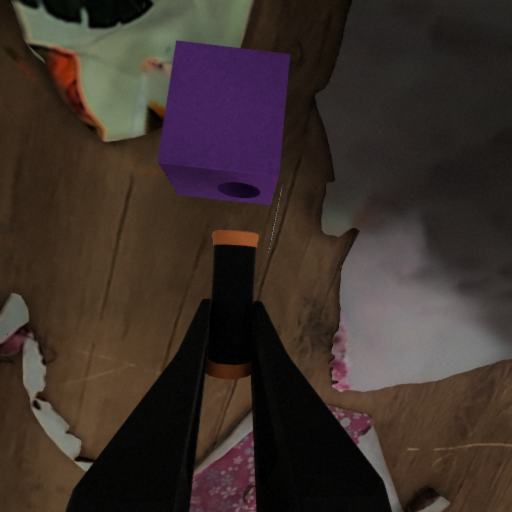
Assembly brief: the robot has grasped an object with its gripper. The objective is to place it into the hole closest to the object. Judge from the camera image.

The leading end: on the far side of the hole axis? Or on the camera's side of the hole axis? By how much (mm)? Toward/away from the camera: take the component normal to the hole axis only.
camera's side, 9.8 mm

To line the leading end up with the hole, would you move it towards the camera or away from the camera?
away

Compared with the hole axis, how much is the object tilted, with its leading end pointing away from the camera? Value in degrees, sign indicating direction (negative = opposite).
-6.0

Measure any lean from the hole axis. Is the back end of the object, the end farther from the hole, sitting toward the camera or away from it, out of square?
Away from it

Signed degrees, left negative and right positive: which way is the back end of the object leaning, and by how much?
+3.4°

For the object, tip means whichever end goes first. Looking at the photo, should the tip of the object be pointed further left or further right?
It should be pointed further right.
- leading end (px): [235, 232]
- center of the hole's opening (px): [238, 190]
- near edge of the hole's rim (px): [239, 182]
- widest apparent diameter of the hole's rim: 43 px
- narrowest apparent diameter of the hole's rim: 15 px
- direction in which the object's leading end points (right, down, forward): [0.05, -1.00, 0.04]

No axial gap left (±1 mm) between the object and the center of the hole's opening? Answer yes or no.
no
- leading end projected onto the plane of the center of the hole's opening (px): [241, 182]
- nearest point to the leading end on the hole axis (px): [233, 237]
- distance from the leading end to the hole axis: 9.8 mm
